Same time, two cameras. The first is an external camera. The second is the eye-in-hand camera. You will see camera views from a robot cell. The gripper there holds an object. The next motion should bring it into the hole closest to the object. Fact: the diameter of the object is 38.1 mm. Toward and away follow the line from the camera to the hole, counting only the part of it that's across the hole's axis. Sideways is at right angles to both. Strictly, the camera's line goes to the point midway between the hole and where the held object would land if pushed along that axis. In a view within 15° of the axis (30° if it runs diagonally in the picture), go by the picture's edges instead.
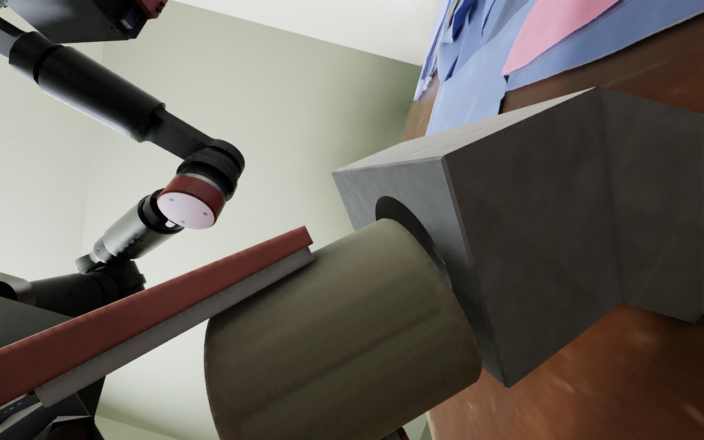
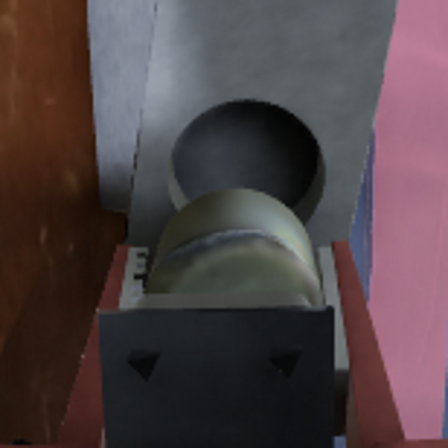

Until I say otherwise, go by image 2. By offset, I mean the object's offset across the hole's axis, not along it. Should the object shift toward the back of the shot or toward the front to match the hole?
Toward the front
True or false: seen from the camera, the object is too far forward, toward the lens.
False
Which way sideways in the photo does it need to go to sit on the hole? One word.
right
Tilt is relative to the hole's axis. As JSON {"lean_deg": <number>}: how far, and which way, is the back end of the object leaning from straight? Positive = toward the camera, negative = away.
{"lean_deg": 6}
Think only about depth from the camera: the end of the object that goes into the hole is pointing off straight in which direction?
Away from the camera
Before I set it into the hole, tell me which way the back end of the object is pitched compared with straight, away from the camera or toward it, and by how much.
Toward the camera by 6°
